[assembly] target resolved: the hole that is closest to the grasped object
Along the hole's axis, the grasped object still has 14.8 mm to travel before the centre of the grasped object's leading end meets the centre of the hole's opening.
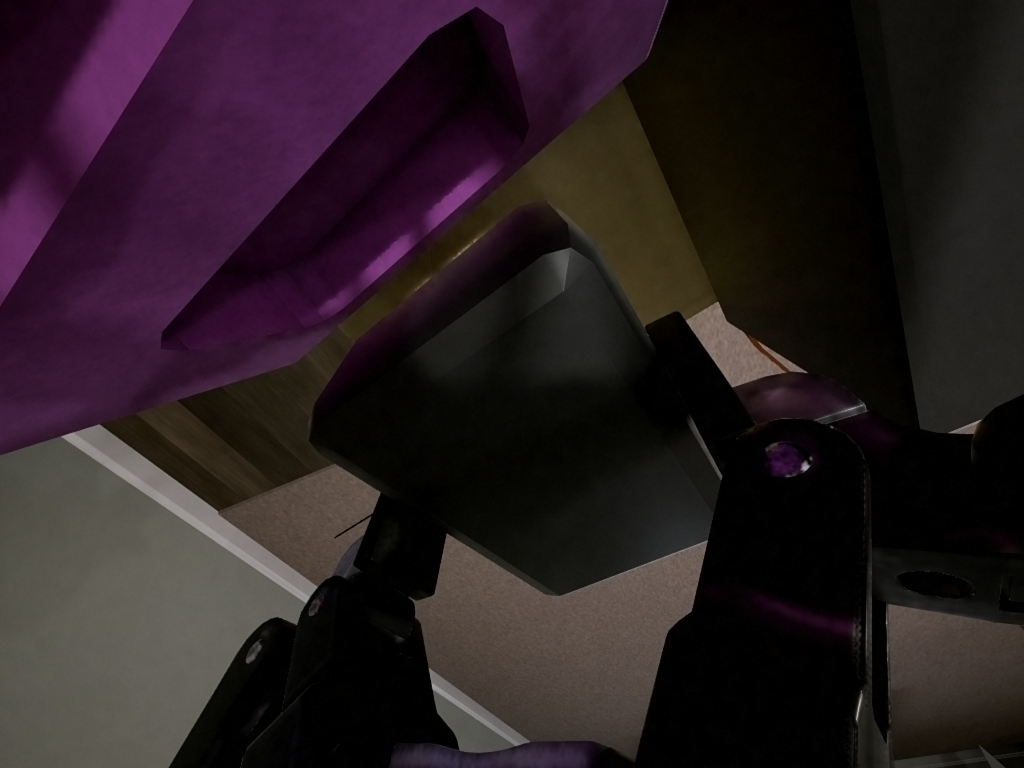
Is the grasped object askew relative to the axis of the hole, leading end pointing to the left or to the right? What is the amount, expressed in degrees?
left, 7.9°

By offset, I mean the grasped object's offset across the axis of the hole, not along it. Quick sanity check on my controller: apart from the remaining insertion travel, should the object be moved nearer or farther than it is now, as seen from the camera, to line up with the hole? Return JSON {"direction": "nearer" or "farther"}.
{"direction": "nearer"}

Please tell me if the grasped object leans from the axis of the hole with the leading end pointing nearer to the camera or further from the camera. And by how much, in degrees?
nearer, 20.2°

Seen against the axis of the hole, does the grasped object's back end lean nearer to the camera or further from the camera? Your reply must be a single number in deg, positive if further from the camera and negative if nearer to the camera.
20.2

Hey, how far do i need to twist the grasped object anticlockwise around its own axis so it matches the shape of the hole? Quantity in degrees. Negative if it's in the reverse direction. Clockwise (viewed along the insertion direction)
-1.0

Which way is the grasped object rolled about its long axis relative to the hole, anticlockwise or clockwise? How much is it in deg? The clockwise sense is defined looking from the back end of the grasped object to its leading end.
anticlockwise, 1.0°

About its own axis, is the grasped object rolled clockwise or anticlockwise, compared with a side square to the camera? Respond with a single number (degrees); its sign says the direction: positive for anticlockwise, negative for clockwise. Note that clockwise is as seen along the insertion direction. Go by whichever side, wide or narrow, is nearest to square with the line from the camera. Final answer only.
22.2

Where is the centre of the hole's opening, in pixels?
(367, 232)

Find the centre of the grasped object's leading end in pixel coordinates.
(421, 300)

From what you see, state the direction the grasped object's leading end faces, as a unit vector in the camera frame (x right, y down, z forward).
[-0.59, -0.64, -0.49]

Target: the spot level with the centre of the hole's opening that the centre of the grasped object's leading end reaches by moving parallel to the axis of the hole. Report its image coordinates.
(378, 242)

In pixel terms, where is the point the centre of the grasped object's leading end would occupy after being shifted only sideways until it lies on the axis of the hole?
(414, 296)
